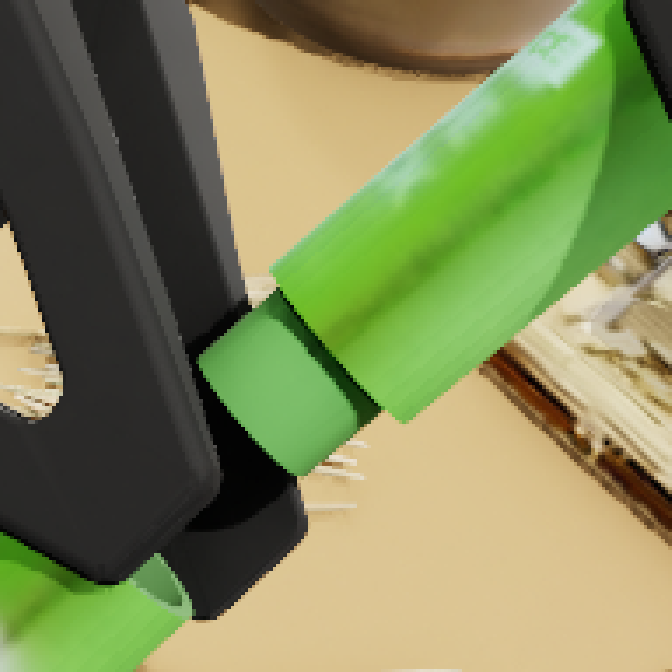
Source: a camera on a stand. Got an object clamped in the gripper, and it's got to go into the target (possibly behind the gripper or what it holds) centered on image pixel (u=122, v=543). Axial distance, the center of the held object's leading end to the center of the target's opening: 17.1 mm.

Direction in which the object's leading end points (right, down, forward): [-0.73, 0.64, 0.25]
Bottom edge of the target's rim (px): x=182, y=605
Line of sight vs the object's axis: 82°
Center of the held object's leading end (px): x=250, y=417
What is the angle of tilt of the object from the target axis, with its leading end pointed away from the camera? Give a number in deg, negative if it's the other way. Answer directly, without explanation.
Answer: 2
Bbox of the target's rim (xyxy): [61, 481, 182, 606]
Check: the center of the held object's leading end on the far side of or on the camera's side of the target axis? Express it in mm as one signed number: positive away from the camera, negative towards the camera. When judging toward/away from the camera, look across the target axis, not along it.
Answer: -0.4
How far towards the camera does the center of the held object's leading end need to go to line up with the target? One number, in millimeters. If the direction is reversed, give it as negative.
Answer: -0.4
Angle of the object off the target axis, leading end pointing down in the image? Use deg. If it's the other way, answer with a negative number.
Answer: -4
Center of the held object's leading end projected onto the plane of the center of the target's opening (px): x=120, y=542
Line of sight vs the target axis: 78°
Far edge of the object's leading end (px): x=258, y=409
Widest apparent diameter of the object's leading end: 158 px
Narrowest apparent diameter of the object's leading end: 23 px
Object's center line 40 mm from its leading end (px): x=602, y=122
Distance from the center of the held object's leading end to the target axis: 0.5 mm
